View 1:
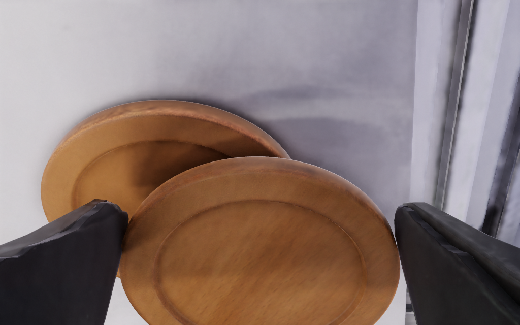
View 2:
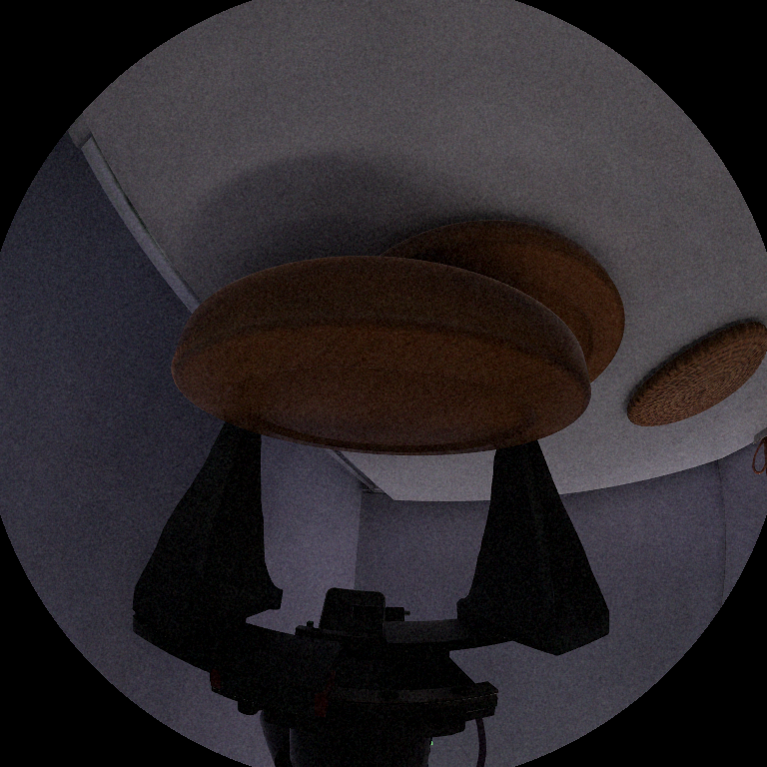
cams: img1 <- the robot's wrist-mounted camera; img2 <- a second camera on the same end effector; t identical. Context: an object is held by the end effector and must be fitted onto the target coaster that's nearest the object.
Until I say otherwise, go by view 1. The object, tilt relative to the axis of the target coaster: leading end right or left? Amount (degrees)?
2 deg right
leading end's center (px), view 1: (259, 266)
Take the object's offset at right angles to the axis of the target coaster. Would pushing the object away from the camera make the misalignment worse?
Yes
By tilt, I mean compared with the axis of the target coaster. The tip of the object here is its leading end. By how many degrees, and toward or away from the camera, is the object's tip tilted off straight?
7 degrees, away from the camera.
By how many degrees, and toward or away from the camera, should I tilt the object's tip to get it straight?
7 degrees, toward the camera.
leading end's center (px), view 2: (381, 400)
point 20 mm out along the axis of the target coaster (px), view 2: (488, 433)
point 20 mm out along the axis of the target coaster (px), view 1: (168, 264)
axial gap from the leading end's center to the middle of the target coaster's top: 15.8 mm
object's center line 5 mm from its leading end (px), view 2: (380, 420)
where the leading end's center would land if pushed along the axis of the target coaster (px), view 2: (385, 346)
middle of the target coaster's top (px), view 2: (482, 369)
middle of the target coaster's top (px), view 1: (175, 217)
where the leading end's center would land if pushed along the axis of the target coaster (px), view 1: (259, 229)
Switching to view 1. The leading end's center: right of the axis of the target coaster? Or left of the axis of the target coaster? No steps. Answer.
right
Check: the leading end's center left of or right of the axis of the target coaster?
right
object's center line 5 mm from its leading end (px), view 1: (259, 277)
